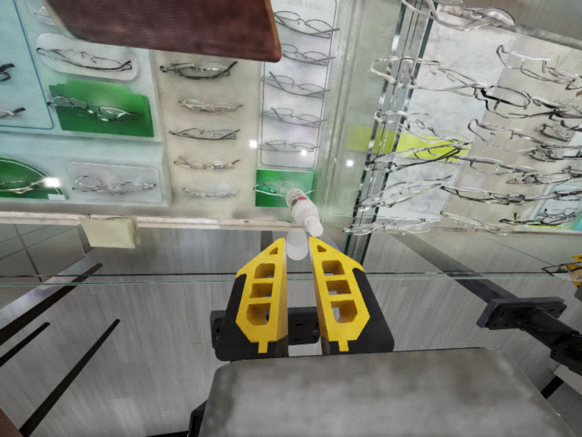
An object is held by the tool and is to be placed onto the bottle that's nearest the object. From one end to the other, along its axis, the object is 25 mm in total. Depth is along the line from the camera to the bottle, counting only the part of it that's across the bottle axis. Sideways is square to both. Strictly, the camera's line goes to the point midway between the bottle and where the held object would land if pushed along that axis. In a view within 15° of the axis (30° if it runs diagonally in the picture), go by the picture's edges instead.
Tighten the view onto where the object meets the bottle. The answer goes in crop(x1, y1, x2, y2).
crop(240, 170, 350, 280)
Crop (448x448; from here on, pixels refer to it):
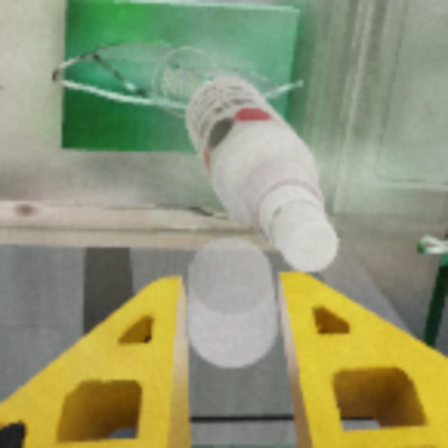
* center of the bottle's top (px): [312, 249]
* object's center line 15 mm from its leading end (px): [230, 305]
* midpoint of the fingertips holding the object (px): [228, 286]
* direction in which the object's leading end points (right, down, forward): [0.02, -0.25, 0.97]
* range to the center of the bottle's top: 16.9 cm
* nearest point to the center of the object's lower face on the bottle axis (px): [333, 282]
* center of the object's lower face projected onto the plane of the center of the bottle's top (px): [217, 242]
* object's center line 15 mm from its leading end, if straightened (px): [243, 314]
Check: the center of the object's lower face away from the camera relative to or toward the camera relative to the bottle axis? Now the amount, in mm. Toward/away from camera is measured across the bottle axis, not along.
11.8 mm toward
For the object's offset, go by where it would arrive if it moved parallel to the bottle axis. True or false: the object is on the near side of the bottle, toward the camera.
True
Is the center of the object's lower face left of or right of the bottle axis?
left
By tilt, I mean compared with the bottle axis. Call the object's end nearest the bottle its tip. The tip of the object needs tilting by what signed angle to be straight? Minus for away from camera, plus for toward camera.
+10.3°
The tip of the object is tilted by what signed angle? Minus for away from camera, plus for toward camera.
-10.3°
